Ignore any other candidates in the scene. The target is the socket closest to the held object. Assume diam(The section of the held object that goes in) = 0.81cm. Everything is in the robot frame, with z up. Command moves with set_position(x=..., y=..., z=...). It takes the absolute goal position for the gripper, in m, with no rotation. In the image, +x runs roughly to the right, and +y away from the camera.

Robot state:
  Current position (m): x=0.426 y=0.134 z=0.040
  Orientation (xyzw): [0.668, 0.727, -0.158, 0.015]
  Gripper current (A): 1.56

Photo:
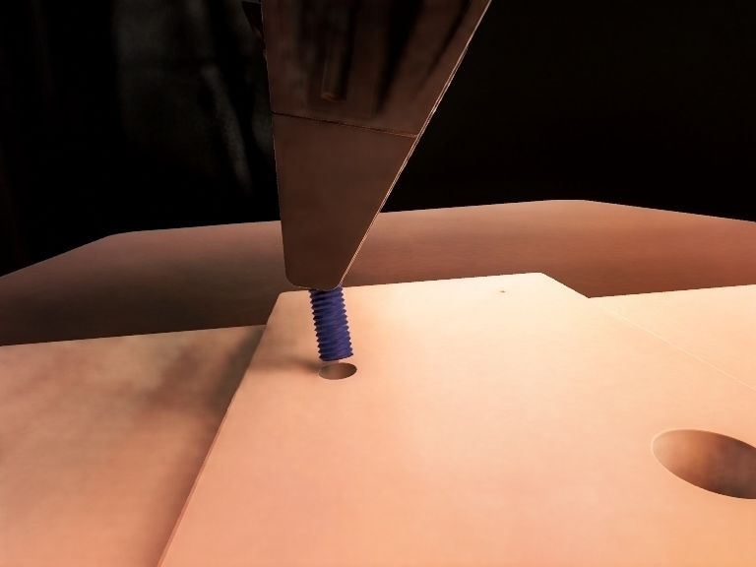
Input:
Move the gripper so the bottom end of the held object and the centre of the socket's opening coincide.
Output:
set_position(x=0.426, y=0.134, z=0.037)
